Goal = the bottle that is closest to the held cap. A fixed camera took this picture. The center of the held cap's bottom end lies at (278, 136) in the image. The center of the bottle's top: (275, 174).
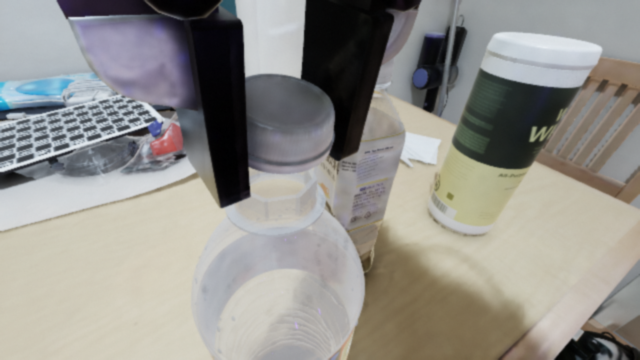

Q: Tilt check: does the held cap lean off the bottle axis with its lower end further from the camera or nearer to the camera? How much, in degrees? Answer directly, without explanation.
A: 14.0 degrees further
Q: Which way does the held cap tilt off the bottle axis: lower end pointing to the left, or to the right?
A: left
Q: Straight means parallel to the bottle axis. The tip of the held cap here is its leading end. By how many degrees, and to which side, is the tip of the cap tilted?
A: 6.9° to the left
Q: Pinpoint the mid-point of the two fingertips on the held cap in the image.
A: (278, 158)
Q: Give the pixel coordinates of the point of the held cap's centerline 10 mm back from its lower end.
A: (282, 104)
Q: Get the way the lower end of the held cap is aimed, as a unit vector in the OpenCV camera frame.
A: [-0.21, 0.64, 0.74]
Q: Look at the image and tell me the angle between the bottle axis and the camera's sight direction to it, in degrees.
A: 54.8
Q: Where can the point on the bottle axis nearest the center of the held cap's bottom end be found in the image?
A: (273, 137)
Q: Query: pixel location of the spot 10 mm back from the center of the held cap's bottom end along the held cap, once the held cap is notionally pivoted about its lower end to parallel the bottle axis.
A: (277, 99)
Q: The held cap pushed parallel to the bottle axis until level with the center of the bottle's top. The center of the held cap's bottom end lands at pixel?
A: (280, 172)
